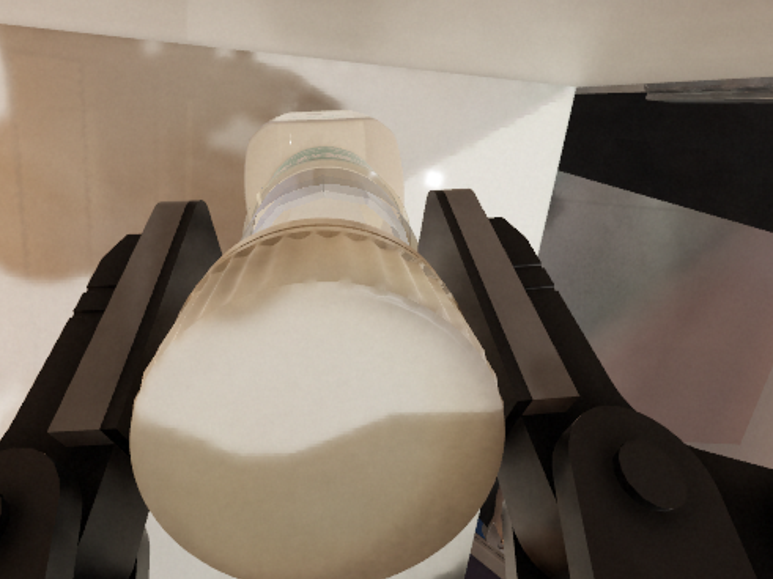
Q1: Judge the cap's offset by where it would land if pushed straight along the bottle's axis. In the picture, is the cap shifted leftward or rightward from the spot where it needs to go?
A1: It's shifted leftward.
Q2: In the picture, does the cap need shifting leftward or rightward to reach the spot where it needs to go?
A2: It needs shifting rightward.
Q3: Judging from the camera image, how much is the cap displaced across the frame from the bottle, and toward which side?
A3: 1.7 mm toward the left
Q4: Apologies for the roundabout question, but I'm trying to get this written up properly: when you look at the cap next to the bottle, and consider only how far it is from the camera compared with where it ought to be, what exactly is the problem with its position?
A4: It's too far from the camera
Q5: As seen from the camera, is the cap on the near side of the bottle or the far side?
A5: far
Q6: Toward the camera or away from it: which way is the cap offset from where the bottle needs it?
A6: Away
